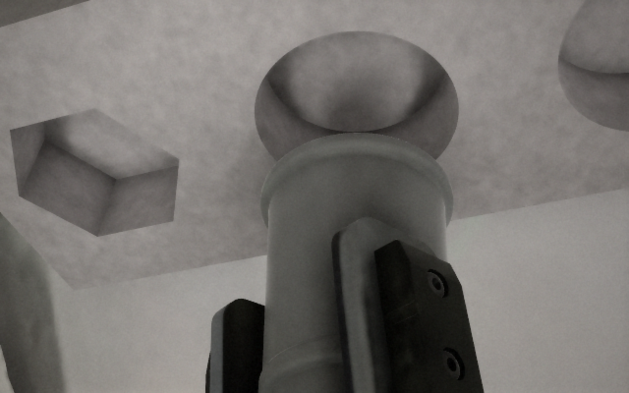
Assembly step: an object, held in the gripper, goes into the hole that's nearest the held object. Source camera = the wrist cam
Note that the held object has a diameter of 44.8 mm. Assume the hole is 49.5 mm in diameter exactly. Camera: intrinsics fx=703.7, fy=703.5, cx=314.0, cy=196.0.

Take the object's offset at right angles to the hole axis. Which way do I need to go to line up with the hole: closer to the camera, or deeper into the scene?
Closer to the camera.

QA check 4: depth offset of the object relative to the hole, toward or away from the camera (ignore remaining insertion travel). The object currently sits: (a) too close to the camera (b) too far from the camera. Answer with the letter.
b

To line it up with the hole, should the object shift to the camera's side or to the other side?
the camera's side
